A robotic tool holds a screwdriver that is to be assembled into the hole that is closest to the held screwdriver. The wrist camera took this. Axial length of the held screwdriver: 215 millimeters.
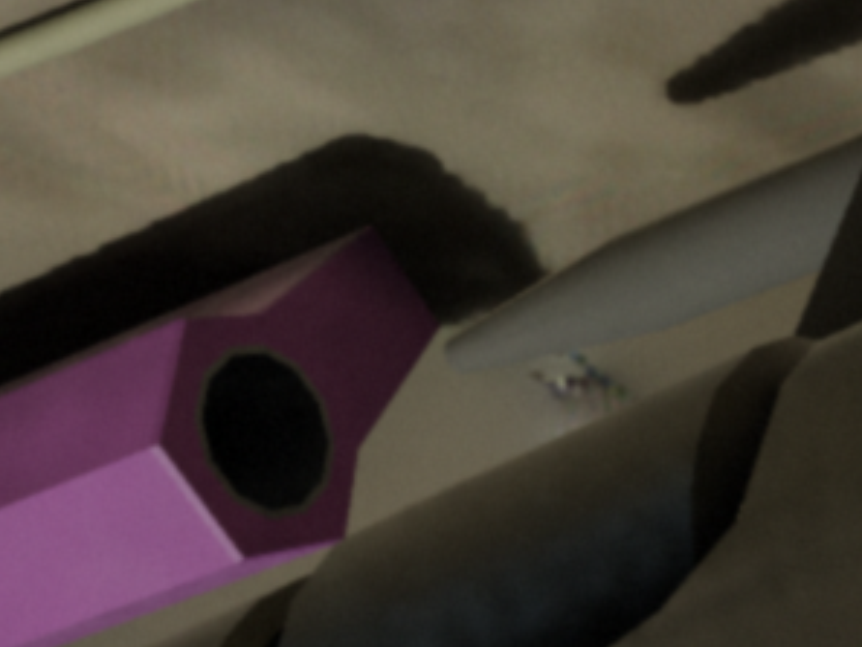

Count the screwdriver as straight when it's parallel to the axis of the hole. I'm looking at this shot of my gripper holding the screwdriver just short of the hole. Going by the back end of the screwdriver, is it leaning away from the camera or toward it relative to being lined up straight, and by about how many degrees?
Toward the camera, 8°
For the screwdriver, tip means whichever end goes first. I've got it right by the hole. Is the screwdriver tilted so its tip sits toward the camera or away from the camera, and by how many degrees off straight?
Tip away from the camera, 8°
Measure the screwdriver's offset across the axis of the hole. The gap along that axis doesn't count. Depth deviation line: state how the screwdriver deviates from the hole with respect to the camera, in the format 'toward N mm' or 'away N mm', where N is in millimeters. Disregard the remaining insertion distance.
toward 3.0 mm
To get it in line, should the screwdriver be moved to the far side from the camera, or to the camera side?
To the far side from the camera, 3.0 mm.
